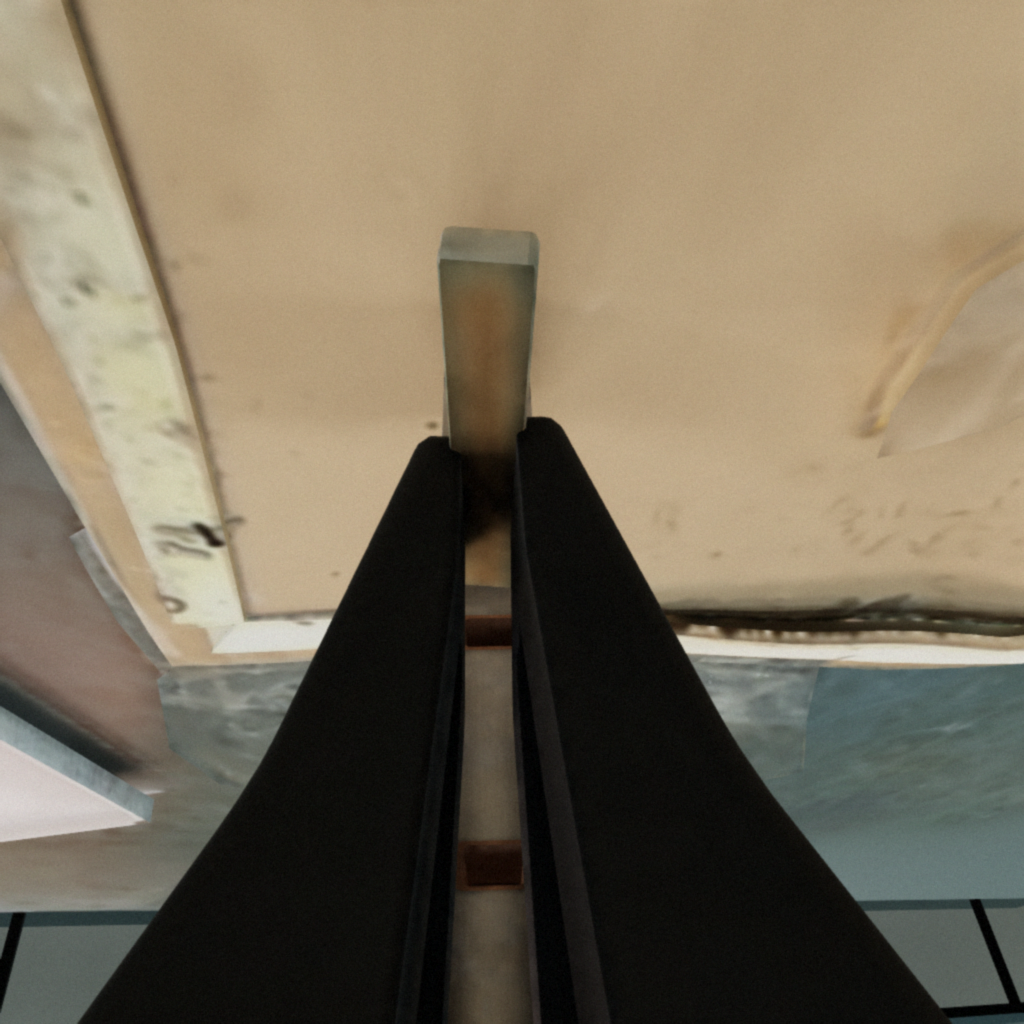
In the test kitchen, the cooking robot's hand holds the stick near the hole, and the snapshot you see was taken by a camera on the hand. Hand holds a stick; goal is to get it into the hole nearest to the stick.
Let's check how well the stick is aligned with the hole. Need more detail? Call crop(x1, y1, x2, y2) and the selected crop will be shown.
crop(260, 320, 700, 760)
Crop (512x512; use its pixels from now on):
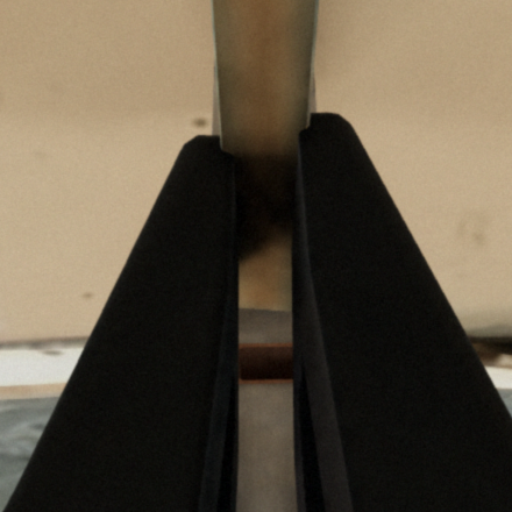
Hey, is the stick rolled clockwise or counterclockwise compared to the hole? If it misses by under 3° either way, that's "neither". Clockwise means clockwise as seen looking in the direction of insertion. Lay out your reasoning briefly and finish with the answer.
Across its leading end, its midline runs from (232,294) to (296,299)
Matched to the hole, that would run from (232,297) to (296,296)
So it's rolled about 5° clockwise
Answer: Clockwise
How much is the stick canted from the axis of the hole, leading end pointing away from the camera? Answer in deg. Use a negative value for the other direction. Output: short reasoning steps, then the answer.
Leading end at (264,296)
30 mm back along its center line: (265,88)
If it were straight, that would be at (257,41)
The difference has a component of 43.7 px toward the camera
At about 11.25 px/mm, that's 43.7 / 11.25 = 3.9 mm
Its back end leans asin(3.9 / 30) = 7° that way, so its leading end points away from the camera
Answer: 7
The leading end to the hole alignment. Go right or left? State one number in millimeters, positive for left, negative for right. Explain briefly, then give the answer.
Leading end at (264,296), hole at (268,363)
Gap along the axis ≈ 11.9 mm
Pushed straight in, it lands at (265,361)
Its miss has a component of 2.9 px left
Scale that way ≈ 10.09 px/mm
Offset = 2.9 / 10.09 = 0.3 mm
Answer: -0.3
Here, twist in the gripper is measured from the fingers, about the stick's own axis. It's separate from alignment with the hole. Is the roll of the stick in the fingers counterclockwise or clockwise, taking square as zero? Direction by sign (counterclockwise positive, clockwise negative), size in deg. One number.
-5
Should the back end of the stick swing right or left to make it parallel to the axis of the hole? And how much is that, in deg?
1° left
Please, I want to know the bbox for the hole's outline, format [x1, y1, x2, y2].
[236, 346, 301, 380]
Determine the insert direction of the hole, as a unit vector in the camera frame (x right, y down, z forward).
[-0.01, 0.60, 0.80]
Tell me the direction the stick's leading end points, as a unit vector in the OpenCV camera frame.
[-0.03, 0.49, 0.87]
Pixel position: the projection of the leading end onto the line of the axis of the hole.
(267,298)
